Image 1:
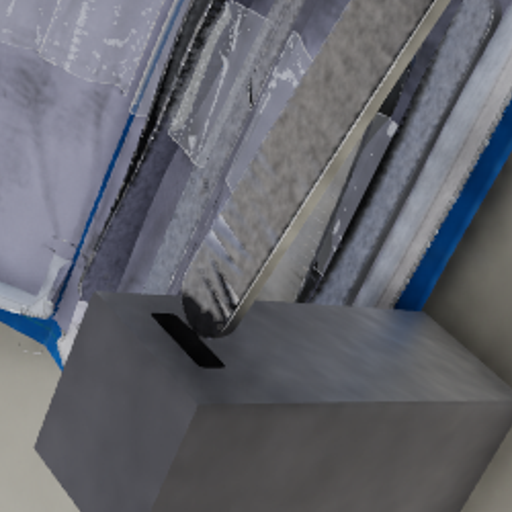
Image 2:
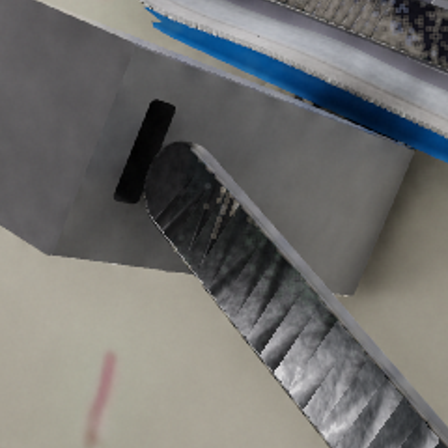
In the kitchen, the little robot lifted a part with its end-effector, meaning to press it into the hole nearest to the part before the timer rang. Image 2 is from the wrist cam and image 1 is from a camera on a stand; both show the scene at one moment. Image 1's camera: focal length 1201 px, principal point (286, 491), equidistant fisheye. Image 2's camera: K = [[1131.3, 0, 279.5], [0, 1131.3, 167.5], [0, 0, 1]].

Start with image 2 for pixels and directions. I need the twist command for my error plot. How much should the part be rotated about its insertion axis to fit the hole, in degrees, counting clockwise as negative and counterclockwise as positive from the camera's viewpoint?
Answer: -3°

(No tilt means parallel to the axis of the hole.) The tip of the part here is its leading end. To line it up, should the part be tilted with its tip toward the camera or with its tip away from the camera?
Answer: Tilt it 5° with its tip toward the camera.

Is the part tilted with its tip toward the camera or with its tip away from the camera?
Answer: It's tilted 5° with its tip away from the camera.

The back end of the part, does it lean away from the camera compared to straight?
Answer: No

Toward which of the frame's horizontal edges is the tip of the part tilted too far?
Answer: Toward the top edge
